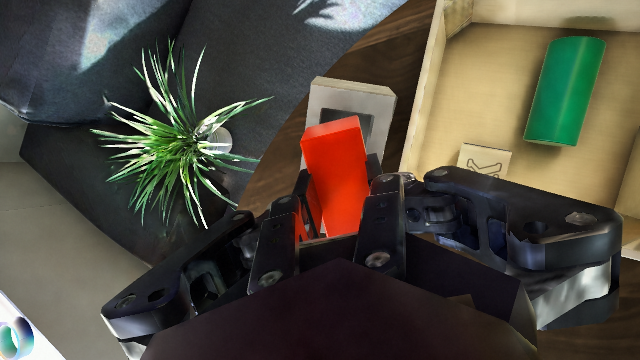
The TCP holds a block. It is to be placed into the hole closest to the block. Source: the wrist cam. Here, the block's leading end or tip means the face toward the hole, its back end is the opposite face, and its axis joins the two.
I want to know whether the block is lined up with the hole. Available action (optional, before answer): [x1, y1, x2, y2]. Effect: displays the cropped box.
[250, 40, 470, 260]
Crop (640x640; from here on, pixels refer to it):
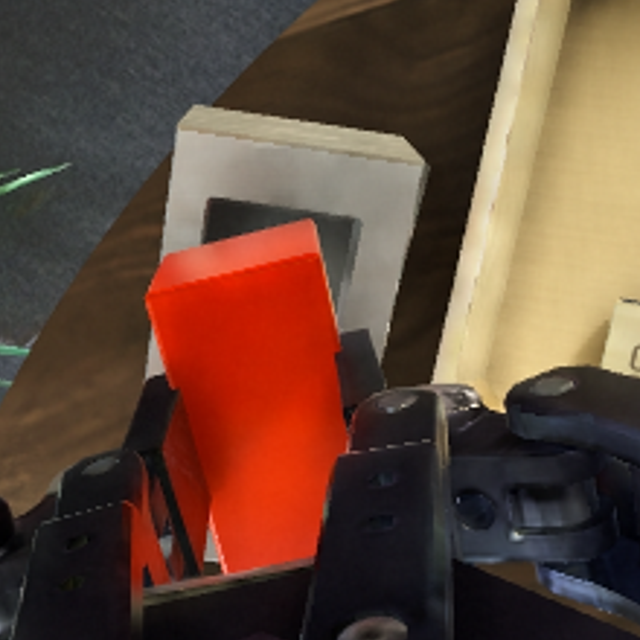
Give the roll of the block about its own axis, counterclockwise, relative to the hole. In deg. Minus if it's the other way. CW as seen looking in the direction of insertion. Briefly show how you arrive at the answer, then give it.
Across its leading end, its midline runs from (201, 398) to (347, 367)
Matched to the hole, that would run from (200, 371) to (347, 394)
So it's rolled about 23° counterclockwise
Answer: +23
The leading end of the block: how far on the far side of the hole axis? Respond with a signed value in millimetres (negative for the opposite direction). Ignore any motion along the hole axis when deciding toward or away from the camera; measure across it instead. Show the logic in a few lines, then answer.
Leading end at (273, 382), hole at (260, 355)
Gap along the axis ≈ 10.8 mm
Pushed straight in, it lands at (274, 364)
Its miss has a component of 8.9 px farther from the camera
Scale that way ≈ 4.6 px/mm
Offset = 8.9 / 4.6 = 1.9 mm
Answer: +1.9
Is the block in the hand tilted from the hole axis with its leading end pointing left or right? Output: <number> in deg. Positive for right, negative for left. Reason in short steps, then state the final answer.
Leading end at (273, 382)
20 mm back along its center line: (271, 421)
If it were straight, that would be at (272, 422)
The difference has a component of 0.9 px left
At about 5.65 px/mm, that's 0.9 / 5.65 = 0.2 mm
Its back end leans asin(0.2 / 20) = 1° that way, so its leading end points right
Answer: +1
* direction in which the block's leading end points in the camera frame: [0.08, -0.36, 0.93]
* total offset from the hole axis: 3.5 mm
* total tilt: 1°
